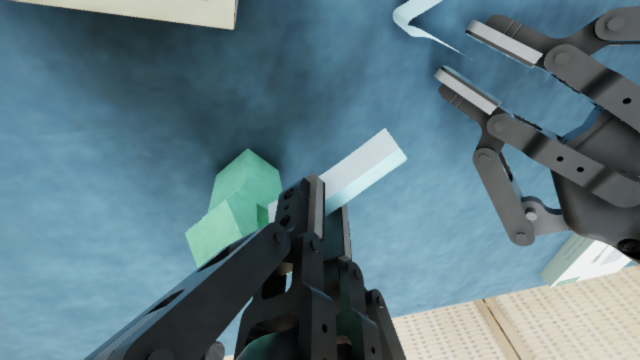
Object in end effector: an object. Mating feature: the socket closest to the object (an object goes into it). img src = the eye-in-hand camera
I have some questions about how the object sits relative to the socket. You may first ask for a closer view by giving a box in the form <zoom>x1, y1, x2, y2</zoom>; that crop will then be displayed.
<zoom>240, 110, 410, 280</zoom>
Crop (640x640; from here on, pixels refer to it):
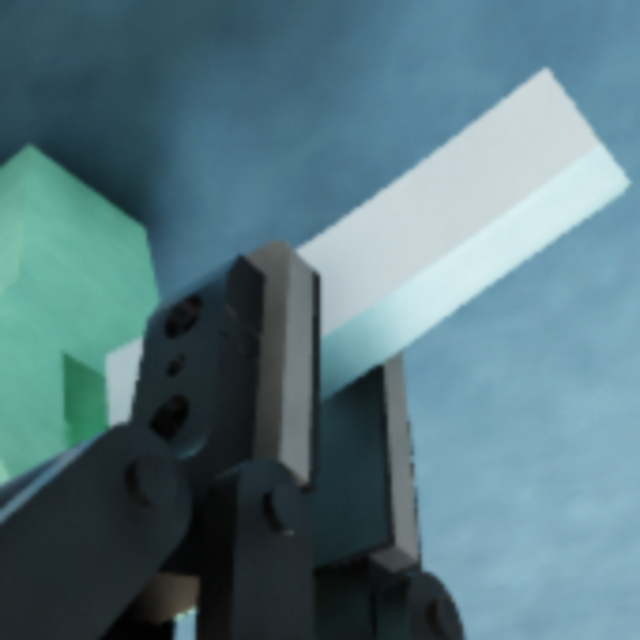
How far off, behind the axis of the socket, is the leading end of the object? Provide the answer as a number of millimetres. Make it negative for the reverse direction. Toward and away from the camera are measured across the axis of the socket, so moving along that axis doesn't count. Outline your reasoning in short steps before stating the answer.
Leading end at (147, 426), socket at (108, 427)
Gap along the axis ≈ 4.2 mm
Pushed straight in, it lands at (126, 441)
Its miss has a component of 7.0 px away from the viewer
Scale that way ≈ 3.61 px/mm
Offset = 7.0 / 3.61 = 1.9 mm
So: 1.9
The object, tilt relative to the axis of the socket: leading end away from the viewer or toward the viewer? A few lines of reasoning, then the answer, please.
If it were straight, the object would be seen about 60° from end-on
It's seen about 62° from end-on
Its rear end leans 62 - 60 = 2° away from the viewer, so its leading end points toward the viewer
So: Toward
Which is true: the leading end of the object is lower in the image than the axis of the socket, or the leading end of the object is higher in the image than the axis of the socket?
Lower
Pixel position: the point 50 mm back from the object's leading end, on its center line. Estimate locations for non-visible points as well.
(417, 232)
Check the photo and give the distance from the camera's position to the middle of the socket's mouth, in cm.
16.2 cm
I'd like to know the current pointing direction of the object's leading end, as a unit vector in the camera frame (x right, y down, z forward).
[-0.77, 0.57, 0.29]
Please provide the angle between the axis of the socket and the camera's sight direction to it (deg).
58 degrees
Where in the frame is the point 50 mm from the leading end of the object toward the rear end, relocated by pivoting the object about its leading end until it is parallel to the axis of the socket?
(417, 235)
